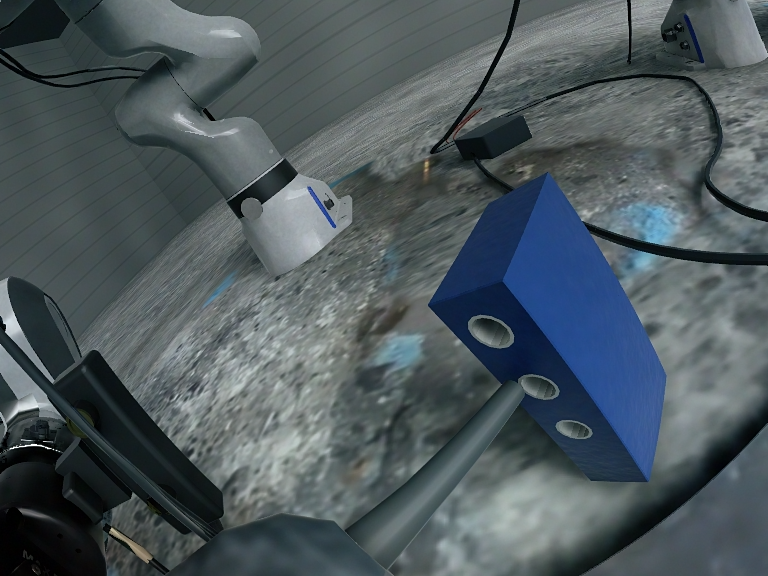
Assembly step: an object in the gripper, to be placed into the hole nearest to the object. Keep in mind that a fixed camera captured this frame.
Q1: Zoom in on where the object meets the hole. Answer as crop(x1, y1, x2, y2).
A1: crop(410, 320, 600, 510)
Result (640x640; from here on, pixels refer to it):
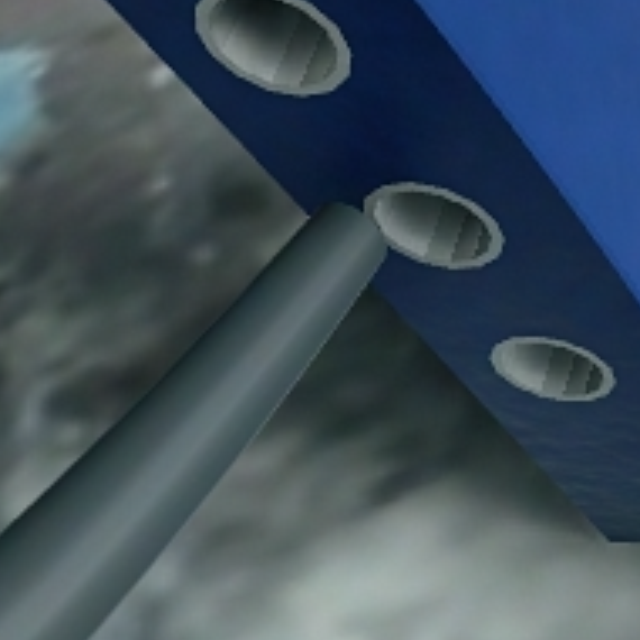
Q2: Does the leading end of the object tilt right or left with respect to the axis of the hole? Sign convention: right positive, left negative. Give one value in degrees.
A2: 14.2
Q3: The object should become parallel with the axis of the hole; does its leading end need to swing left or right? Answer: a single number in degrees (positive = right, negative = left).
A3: -14.2
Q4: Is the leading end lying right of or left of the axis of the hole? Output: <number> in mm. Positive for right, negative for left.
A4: -7
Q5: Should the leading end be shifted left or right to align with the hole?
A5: right
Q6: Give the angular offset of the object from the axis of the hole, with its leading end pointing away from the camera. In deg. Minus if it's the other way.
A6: 3.2
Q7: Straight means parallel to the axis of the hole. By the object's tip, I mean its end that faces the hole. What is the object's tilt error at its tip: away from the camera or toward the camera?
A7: The tip is off by 3.2° away from the camera.
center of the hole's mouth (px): (432, 227)
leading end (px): (351, 232)
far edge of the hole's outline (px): (420, 255)
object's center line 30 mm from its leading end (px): (139, 484)
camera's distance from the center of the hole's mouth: 12.1 cm
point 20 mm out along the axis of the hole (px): (357, 423)
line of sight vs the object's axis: 59.6°
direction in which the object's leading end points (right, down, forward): [0.70, -0.55, 0.46]
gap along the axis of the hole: 4 mm
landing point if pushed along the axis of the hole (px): (364, 200)
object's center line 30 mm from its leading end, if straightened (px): (217, 536)
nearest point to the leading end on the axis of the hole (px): (420, 260)
